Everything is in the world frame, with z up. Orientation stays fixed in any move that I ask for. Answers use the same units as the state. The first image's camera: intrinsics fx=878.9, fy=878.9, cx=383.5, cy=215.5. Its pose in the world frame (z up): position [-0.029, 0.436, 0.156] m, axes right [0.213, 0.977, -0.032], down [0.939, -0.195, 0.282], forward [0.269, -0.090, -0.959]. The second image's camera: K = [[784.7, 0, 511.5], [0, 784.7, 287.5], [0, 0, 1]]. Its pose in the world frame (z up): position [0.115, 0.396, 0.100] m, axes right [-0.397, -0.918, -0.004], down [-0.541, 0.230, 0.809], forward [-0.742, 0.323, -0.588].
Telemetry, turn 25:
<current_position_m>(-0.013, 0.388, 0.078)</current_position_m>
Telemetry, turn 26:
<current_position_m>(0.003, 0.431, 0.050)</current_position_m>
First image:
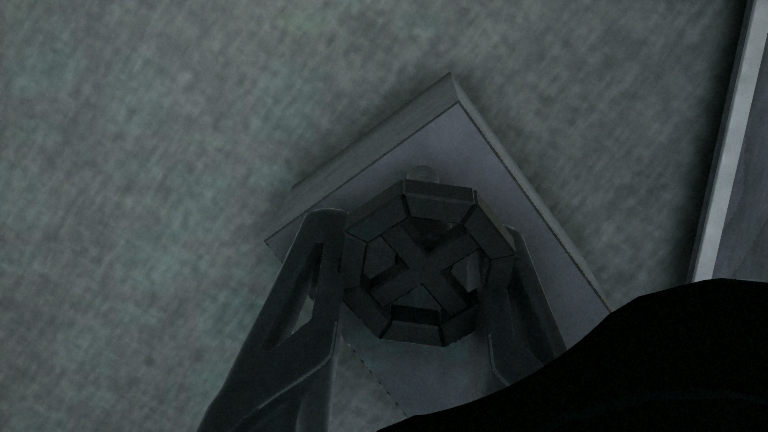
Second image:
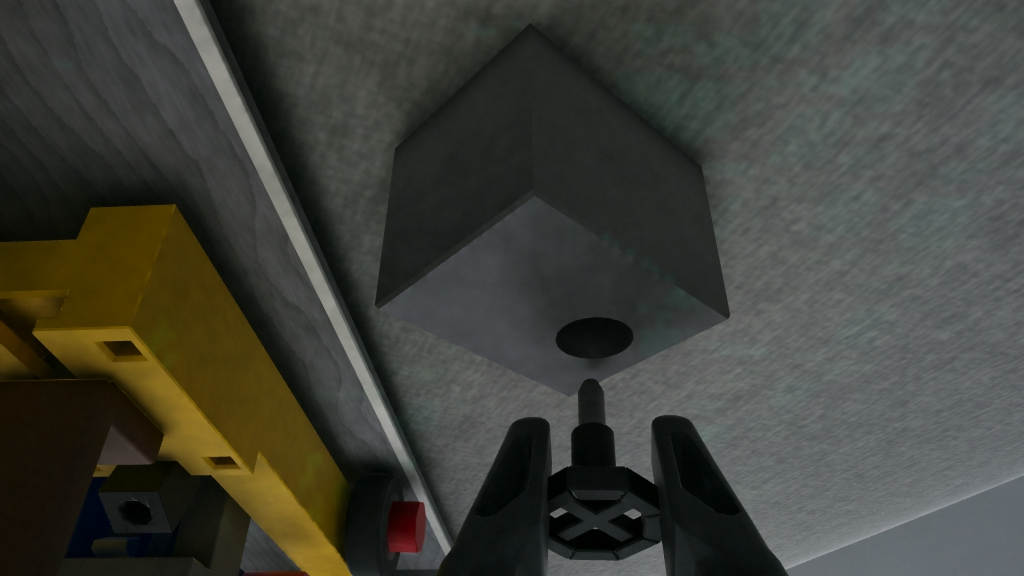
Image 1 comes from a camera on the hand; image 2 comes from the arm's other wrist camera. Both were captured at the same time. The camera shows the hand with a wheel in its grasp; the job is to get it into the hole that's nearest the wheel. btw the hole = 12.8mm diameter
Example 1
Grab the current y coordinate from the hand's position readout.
0.431

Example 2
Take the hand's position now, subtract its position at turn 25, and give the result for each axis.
(0.016, 0.043, -0.028)
